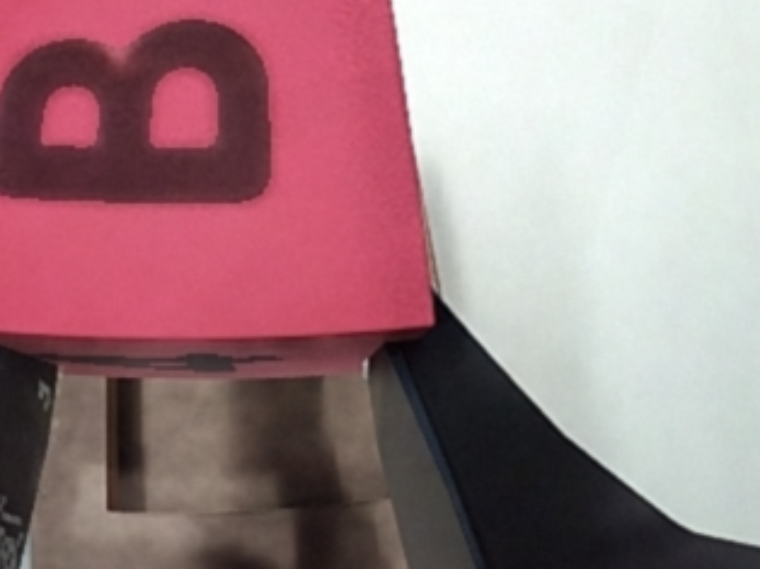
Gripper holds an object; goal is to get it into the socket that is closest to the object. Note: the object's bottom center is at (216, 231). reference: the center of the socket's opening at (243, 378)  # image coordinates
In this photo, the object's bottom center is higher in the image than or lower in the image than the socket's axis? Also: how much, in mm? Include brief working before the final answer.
Bottom at (216, 231), socket at (243, 378)
Gap along the axis ≈ 37.4 mm
Pushed straight in, it lands at (232, 295)
Its miss has a component of 83.6 px up in the image
Scale that way ≈ 4.55 px/mm
Offset = 83.6 / 4.55 = 18.4 mm
Answer: Higher, 18.4 mm
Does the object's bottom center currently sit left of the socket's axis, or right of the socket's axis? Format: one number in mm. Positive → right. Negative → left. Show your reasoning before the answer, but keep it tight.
Bottom at (216, 231), socket at (243, 378)
Gap along the axis ≈ 37.4 mm
Pushed straight in, it lands at (232, 295)
Its miss has a component of 12.9 px left
Scale that way ≈ 4.9 px/mm
Offset = 12.9 / 4.9 = 2.6 mm
Answer: -2.6
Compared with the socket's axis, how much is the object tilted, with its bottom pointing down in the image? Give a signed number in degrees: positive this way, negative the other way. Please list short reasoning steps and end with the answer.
Bottom at (216, 231)
50 mm back along its center line: (174, 109)
If it were straight, that would be at (178, 68)
The difference has a component of 39.6 px down in the image
At about 7.59 px/mm, that's 39.6 / 7.59 = 5.2 mm
Its top leans asin(5.2 / 50) = 6° that way, so its bottom points up in the image
Answer: -6
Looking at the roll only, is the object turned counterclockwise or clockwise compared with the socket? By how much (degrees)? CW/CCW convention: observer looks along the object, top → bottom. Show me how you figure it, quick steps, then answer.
Across its bottom, its midline runs from (68, 231) to (368, 224)
Matched to the socket, that would run from (68, 237) to (367, 219)
So it's rolled about 2° clockwise
Answer: Clockwise, 2°
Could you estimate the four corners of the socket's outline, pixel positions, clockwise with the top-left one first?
(108, 259), (366, 243), (399, 496), (106, 512)
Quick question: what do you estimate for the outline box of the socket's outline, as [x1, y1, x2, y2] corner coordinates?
[106, 243, 399, 512]
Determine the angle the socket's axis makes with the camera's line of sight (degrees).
11°
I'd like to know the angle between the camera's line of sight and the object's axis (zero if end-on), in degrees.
16°
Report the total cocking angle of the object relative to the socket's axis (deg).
6°
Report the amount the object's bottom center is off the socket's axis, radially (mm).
18.6 mm
